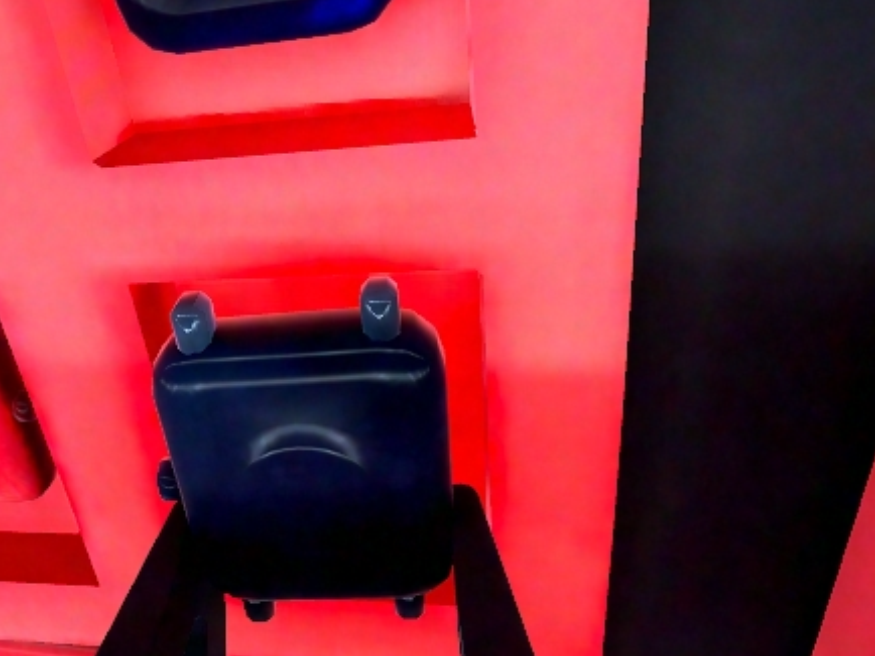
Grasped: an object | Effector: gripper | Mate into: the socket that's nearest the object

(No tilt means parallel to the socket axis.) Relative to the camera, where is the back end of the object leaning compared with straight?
Toward the camera
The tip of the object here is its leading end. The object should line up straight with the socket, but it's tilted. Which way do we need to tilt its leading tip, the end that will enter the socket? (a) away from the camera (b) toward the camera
b
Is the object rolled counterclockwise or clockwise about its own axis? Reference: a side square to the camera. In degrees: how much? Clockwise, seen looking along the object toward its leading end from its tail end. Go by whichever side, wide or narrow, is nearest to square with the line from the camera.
Counterclockwise, 14.3 deg
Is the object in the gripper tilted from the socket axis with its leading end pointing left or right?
Left
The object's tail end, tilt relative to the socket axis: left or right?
Right
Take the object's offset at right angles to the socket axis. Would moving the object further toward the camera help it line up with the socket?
No
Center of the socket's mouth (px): (325, 457)
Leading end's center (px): (315, 447)
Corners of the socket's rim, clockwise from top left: (125, 281), (485, 267), (495, 607), (213, 592)
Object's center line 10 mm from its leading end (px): (308, 499)
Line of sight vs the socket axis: 40.4 deg
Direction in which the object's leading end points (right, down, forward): [0.08, -0.52, 0.85]
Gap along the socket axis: 0.012 m
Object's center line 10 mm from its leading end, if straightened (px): (299, 499)
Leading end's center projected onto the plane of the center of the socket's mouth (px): (331, 396)
